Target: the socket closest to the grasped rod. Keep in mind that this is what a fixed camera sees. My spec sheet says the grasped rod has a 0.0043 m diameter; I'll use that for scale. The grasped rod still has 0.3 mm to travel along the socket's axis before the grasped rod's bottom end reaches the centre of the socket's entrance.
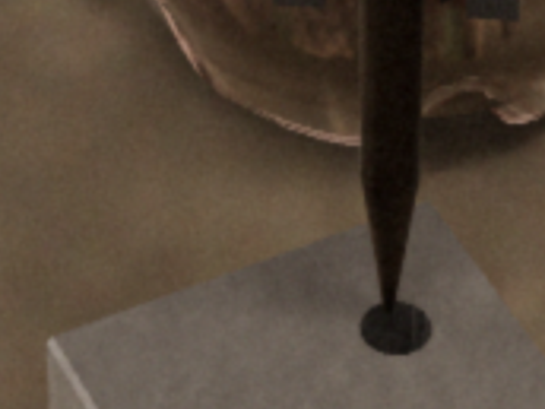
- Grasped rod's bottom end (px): (388, 308)
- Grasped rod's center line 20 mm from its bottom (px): (390, 135)
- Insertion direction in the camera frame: [0.01, 0.76, 0.65]
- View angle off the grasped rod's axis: 37°
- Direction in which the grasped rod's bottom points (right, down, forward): [0.03, 0.70, 0.71]
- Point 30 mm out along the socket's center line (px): (408, 33)
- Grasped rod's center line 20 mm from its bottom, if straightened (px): (396, 117)
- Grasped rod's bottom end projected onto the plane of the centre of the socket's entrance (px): (388, 311)
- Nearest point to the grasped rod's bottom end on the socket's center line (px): (395, 325)

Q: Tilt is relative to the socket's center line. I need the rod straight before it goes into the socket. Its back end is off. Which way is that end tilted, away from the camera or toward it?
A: Toward the camera.

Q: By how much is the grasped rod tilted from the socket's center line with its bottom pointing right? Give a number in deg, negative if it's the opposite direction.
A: 1

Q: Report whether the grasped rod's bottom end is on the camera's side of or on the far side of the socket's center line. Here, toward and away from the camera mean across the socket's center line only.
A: Far side

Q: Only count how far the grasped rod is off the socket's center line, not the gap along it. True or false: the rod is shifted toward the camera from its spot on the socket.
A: False
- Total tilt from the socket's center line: 5°
